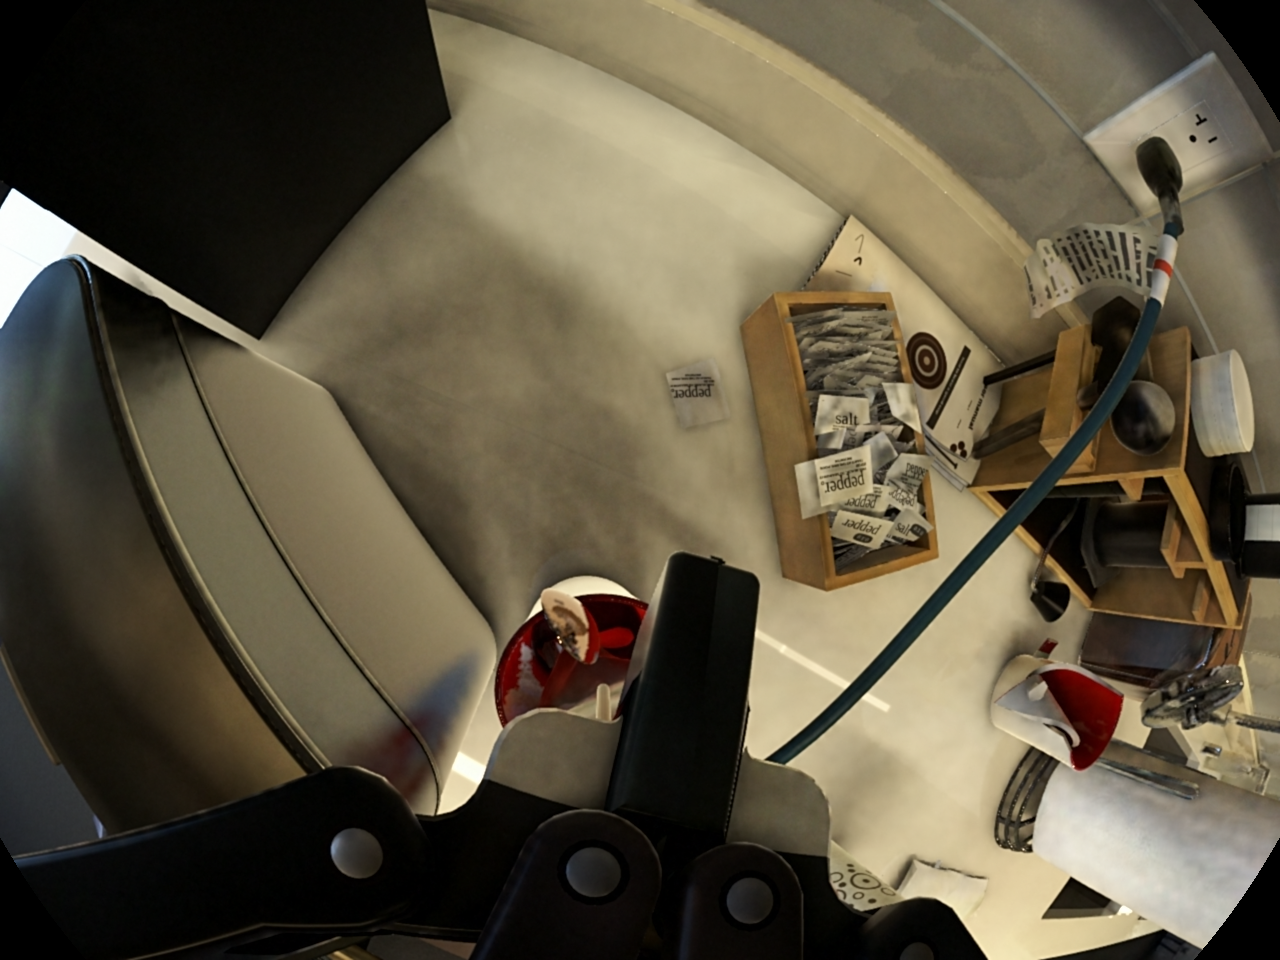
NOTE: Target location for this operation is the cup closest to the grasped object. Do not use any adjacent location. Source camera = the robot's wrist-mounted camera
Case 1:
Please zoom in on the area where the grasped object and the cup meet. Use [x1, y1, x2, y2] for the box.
[430, 480, 820, 870]
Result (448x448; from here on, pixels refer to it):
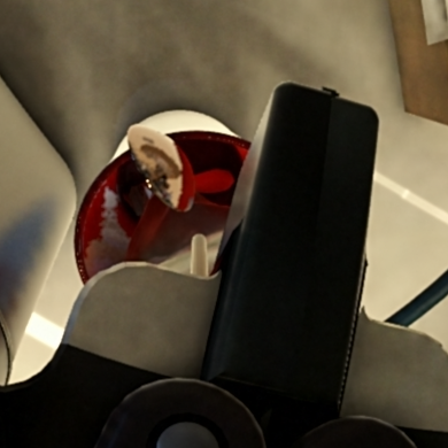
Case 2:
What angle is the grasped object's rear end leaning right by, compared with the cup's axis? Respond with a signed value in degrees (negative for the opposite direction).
-2.8
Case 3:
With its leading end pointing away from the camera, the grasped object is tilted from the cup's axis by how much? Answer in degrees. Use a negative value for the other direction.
9.2
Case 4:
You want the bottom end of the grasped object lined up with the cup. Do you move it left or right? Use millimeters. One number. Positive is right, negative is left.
-1
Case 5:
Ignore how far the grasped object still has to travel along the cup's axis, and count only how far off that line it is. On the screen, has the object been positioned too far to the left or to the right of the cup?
It has been positioned too far to the right.
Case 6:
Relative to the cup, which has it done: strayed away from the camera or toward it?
toward
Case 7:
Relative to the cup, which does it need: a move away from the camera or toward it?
away
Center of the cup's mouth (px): [197, 249]
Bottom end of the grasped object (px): [199, 239]
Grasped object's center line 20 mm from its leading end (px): [199, 252]
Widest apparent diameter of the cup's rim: 227 px
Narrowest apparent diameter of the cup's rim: 203 px
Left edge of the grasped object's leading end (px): [192, 241]
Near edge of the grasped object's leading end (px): [197, 233]
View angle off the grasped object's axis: 12.2 degrees
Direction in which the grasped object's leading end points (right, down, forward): [-0.07, 0.20, 0.98]
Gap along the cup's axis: 7 mm
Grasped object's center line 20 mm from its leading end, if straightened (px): [204, 261]
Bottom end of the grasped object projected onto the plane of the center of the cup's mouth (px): [197, 233]
